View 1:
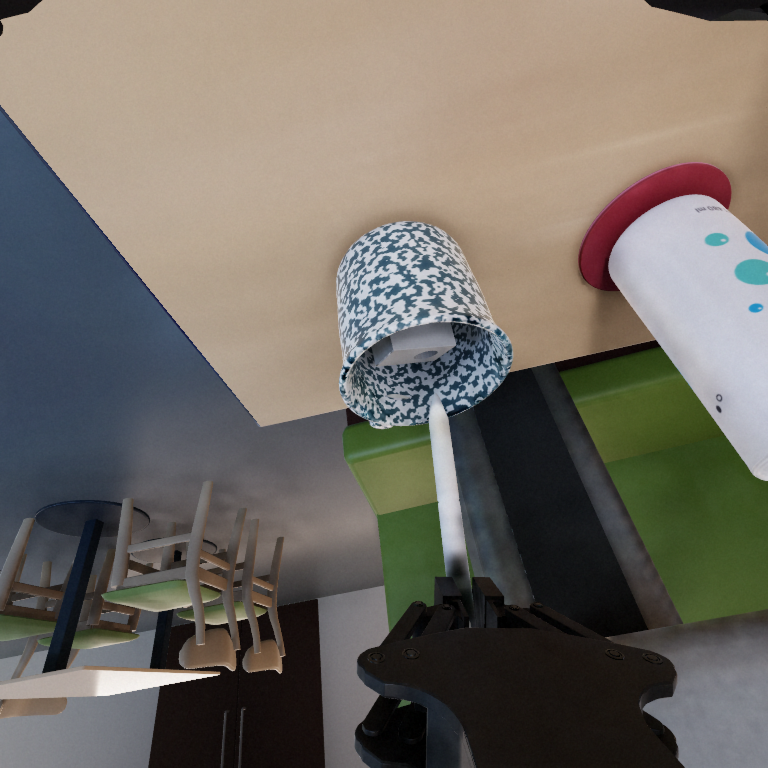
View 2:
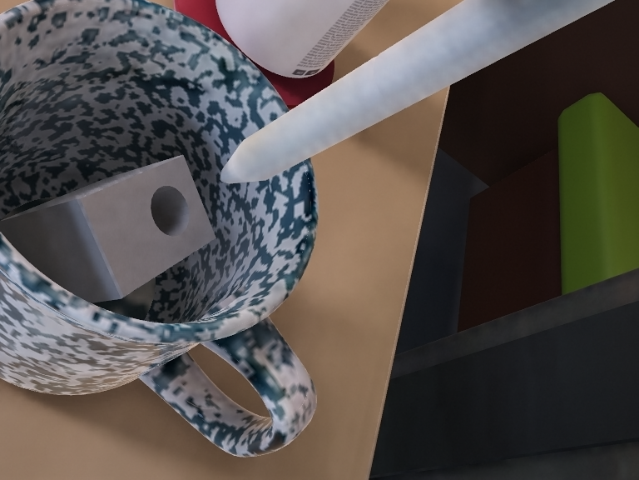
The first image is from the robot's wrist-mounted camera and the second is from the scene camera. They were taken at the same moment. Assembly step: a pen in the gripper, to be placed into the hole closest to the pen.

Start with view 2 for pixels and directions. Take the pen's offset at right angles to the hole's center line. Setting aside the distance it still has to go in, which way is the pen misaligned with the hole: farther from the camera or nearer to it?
Nearer
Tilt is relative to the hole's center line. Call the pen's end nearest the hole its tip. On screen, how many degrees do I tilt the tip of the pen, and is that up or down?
8°, up
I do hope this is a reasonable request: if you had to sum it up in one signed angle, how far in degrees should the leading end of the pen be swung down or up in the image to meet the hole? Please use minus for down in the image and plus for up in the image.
+8°
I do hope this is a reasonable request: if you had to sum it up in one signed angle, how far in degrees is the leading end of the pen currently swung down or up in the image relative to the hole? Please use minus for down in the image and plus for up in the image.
-8°
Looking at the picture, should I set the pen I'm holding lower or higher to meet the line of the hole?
lower
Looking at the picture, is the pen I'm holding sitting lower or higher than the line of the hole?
higher
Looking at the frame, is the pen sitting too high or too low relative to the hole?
Too high
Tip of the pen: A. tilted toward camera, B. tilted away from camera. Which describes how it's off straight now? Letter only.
B
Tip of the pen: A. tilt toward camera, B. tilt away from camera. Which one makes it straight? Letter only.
A
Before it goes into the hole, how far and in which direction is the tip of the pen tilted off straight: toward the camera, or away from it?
15° away from the camera
